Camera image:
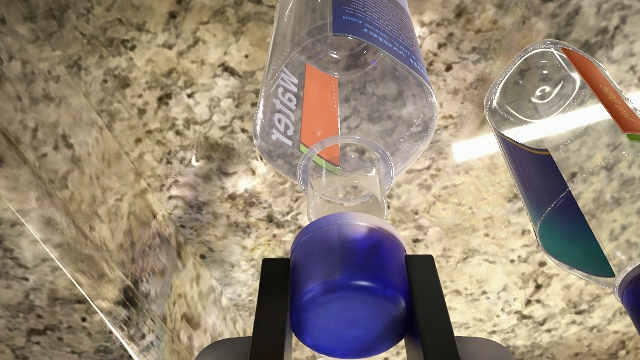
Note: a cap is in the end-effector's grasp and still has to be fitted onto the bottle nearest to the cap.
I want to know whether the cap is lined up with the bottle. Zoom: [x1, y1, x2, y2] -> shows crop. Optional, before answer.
[220, 90, 490, 360]
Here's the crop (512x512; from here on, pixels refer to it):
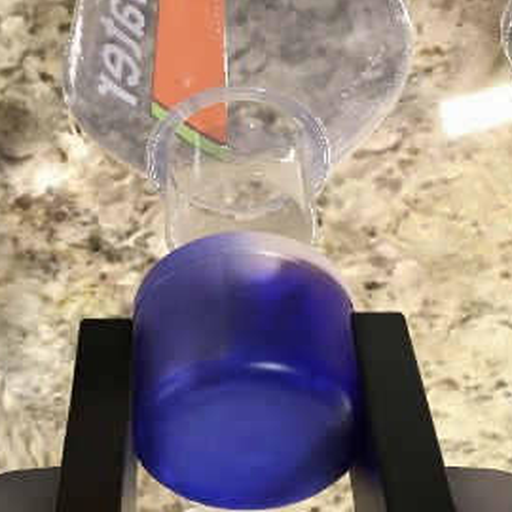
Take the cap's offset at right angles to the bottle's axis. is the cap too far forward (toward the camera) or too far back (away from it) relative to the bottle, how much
too far forward, 8.2 mm
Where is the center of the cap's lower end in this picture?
(242, 313)
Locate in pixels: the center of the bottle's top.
(241, 232)
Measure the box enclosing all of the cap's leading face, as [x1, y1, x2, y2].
[132, 229, 352, 388]
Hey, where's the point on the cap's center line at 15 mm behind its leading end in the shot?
(246, 396)
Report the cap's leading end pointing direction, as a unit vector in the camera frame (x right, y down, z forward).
[0.00, -0.60, 0.80]
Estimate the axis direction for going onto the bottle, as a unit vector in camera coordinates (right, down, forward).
[0.01, -0.60, 0.80]
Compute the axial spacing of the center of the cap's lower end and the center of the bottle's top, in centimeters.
2.71 cm
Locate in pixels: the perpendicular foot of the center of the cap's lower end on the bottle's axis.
(245, 354)
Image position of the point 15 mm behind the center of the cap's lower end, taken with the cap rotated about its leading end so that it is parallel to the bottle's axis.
(245, 396)
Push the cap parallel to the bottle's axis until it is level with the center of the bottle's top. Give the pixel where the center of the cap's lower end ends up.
(238, 193)
